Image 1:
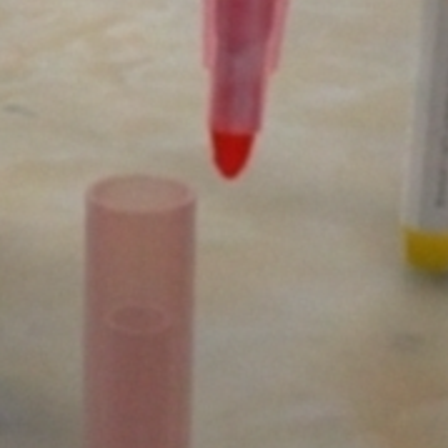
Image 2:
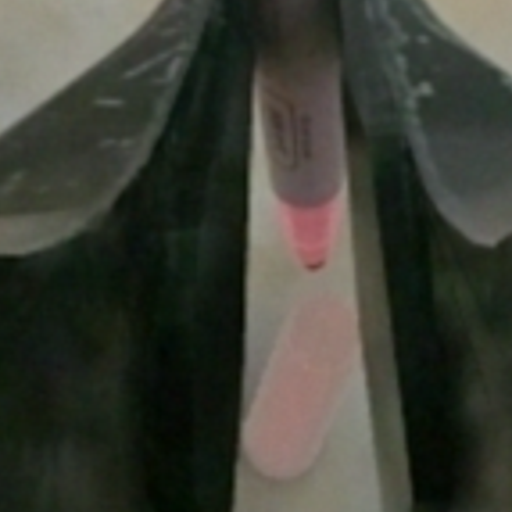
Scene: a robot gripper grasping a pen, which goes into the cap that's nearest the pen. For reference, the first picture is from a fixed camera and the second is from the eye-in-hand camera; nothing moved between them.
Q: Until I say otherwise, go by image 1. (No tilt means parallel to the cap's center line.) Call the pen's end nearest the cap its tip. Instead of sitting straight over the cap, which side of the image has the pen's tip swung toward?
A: Left

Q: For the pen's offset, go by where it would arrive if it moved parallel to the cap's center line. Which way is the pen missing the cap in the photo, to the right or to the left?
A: It's missing it to the right.

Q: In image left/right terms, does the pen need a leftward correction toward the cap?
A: Yes

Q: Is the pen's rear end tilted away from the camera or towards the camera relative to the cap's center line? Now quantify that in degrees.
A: away, 12°

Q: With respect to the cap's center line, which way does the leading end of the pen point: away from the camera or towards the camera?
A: towards
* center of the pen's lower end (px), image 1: (229, 180)
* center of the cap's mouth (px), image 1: (141, 191)
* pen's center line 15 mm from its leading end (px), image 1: (241, 46)
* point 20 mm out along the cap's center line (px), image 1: (144, 19)
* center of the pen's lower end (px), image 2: (313, 265)
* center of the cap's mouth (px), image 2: (325, 332)
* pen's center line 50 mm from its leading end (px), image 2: (300, 76)
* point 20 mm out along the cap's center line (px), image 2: (351, 268)
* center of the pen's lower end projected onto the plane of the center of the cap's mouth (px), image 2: (311, 271)
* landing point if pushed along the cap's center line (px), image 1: (228, 195)

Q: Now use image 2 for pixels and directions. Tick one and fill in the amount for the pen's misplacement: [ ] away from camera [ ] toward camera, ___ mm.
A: Away from camera, 8 mm

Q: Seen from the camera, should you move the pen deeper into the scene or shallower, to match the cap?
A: Shallower
